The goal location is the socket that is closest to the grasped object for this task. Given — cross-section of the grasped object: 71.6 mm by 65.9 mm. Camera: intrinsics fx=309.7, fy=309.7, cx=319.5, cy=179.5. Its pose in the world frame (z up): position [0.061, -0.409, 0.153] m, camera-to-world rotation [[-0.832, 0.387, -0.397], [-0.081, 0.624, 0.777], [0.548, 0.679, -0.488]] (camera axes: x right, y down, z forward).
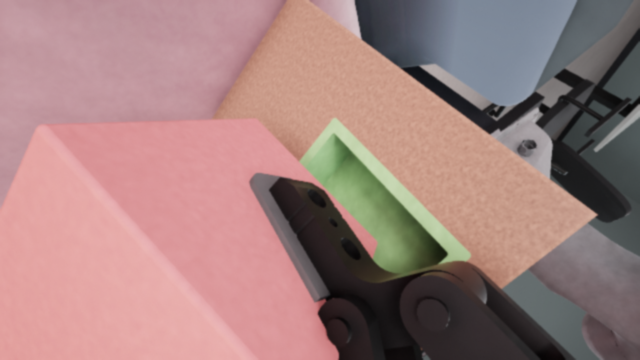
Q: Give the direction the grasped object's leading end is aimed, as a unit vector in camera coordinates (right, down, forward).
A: [0.31, -0.20, 0.93]
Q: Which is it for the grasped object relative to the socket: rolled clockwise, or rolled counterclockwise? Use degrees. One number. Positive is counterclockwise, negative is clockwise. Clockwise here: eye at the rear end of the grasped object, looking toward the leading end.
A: -4
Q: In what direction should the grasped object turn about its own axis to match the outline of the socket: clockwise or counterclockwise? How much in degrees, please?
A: 4° counterclockwise
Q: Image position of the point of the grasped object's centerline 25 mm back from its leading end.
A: [226, 263]
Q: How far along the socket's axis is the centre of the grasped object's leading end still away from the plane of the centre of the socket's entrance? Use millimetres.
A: 16.1 mm
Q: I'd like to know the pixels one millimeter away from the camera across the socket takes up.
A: 2.0
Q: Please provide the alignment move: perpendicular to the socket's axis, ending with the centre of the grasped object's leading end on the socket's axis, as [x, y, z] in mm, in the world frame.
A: [-8.5, -9.5, 17.4]
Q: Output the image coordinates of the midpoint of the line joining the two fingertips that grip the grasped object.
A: [211, 256]
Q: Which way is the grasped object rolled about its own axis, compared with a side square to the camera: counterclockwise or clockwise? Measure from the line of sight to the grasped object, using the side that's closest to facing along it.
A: counterclockwise
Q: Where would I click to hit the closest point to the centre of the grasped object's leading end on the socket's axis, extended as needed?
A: [301, 249]
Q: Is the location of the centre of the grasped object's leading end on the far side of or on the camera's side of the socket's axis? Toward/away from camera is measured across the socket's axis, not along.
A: far side
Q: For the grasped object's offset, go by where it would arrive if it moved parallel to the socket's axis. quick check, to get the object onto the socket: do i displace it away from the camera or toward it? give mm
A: toward the camera, 20.8 mm
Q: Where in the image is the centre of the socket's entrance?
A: [325, 247]
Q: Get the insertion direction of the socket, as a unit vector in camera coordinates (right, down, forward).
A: [0.57, 0.12, 0.81]
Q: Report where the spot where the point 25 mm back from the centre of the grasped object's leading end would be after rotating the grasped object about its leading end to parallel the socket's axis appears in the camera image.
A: [209, 237]
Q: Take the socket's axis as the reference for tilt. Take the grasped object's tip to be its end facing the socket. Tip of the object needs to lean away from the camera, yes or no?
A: No
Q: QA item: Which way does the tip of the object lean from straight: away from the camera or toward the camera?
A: The tip leans 14° away from the camera.
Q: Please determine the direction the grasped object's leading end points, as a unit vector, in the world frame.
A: [-0.70, 0.57, -0.42]
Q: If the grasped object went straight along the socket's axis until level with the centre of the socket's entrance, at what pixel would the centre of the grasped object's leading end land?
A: [286, 235]
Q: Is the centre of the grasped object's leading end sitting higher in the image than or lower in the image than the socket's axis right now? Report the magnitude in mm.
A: 5.9 mm higher
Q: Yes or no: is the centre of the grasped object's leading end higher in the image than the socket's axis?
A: yes
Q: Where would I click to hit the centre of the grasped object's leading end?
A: [261, 236]
